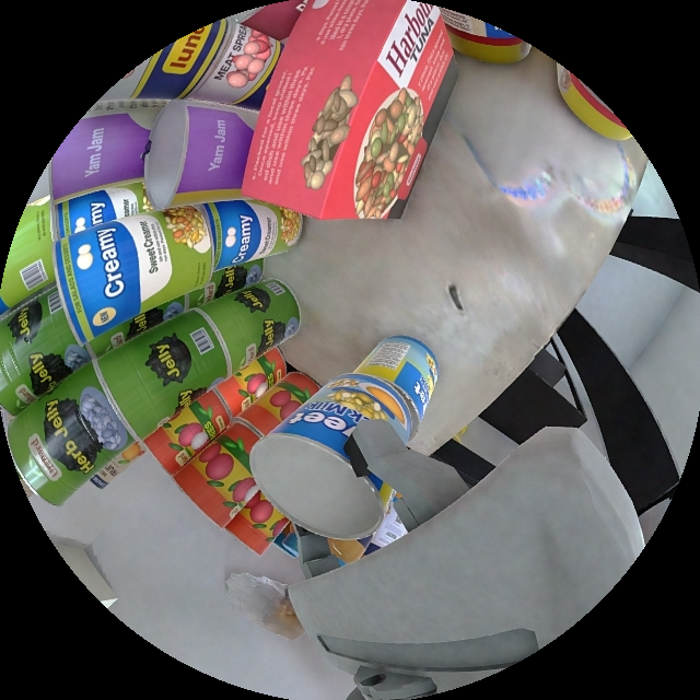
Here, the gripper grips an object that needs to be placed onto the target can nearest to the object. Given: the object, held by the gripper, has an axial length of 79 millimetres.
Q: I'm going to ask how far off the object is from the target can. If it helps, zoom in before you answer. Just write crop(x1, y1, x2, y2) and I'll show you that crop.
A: crop(210, 290, 490, 570)
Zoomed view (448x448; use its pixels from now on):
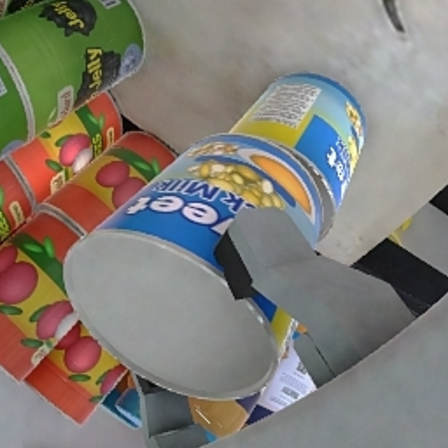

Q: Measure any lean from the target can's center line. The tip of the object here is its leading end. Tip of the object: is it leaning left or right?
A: Left.

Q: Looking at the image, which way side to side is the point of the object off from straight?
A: Left

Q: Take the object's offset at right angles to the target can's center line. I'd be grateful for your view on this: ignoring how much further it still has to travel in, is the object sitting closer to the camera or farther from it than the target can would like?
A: closer

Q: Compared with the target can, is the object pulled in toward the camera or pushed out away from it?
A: Pulled in

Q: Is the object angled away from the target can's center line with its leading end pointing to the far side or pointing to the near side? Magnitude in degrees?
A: 15 degrees to the far side

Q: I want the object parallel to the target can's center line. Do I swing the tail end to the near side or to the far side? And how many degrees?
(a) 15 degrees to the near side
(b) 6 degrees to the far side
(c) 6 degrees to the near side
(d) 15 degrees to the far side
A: d

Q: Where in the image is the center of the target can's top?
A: [264, 199]

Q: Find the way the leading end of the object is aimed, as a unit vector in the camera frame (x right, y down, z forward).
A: [0.36, -0.26, 0.89]

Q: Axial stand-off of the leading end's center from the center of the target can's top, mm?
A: 20.7 mm

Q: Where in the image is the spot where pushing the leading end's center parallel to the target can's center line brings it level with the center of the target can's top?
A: [260, 181]

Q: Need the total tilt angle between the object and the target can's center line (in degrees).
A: 15
